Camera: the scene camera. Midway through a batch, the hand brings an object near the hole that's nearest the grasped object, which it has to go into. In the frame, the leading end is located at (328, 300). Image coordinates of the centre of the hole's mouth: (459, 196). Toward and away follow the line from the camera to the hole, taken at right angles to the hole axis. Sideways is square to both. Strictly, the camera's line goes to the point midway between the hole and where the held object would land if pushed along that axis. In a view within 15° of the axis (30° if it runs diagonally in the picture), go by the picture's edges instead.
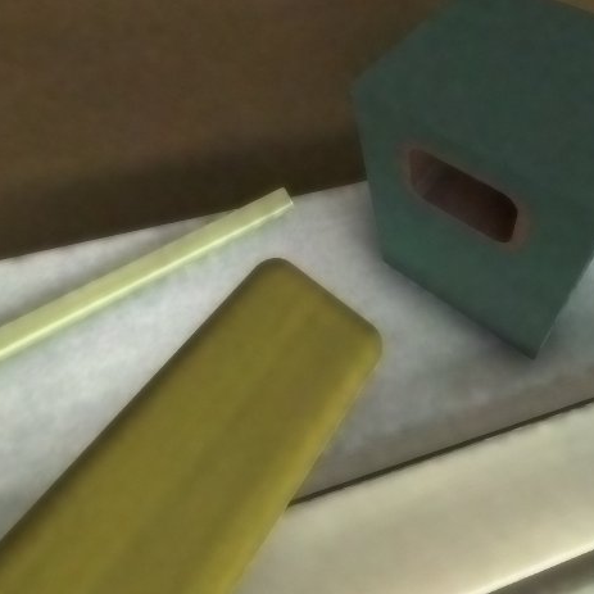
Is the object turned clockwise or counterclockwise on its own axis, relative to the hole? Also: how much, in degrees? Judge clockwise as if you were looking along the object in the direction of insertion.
clockwise, 20 degrees

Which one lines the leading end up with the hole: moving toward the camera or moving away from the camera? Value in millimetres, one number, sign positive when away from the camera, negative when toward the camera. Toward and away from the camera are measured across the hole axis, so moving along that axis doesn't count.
10.9

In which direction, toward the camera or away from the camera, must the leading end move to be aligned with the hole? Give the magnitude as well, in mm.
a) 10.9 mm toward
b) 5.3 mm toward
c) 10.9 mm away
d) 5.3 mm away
c

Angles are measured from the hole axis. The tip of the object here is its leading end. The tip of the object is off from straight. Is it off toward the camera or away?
away

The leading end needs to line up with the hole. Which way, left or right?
right

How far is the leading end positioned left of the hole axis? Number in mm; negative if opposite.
5.8
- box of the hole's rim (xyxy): [408, 142, 520, 248]
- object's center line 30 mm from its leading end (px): (119, 570)
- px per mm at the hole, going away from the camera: 2.6
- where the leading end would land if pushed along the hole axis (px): (454, 151)
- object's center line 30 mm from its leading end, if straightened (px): (112, 555)
